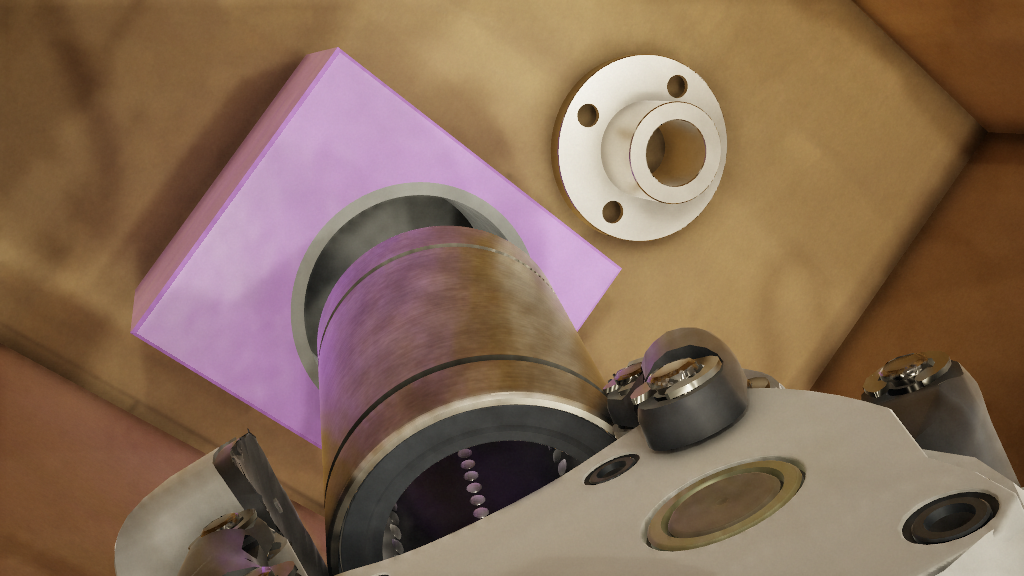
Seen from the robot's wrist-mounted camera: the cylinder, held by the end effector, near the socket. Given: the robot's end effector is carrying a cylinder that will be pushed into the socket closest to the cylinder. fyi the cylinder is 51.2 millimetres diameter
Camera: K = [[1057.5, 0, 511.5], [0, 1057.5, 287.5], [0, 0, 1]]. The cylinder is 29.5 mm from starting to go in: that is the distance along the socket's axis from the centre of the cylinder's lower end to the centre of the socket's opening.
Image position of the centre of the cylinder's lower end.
[441, 339]
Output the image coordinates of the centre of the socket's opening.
[419, 308]
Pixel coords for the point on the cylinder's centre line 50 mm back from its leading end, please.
[478, 470]
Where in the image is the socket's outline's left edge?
[304, 316]
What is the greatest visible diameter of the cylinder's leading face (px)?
245 px
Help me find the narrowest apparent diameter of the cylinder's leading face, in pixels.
217 px
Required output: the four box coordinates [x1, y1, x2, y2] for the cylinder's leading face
[317, 224, 559, 444]
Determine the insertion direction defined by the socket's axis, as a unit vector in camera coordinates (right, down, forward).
[-0.31, -0.17, 0.93]
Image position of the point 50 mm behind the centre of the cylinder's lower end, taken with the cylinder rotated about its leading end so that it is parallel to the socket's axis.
[517, 405]
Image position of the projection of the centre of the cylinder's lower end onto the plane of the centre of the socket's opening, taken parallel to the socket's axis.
[410, 311]
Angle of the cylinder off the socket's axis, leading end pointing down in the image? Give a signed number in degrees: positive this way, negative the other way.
-13
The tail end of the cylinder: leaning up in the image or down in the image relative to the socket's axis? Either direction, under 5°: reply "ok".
Down
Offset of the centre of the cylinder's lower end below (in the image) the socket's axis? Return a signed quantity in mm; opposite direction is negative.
+0.6
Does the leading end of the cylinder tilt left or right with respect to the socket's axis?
Right
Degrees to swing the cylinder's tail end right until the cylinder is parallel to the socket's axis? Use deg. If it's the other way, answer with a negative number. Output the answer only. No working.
+7
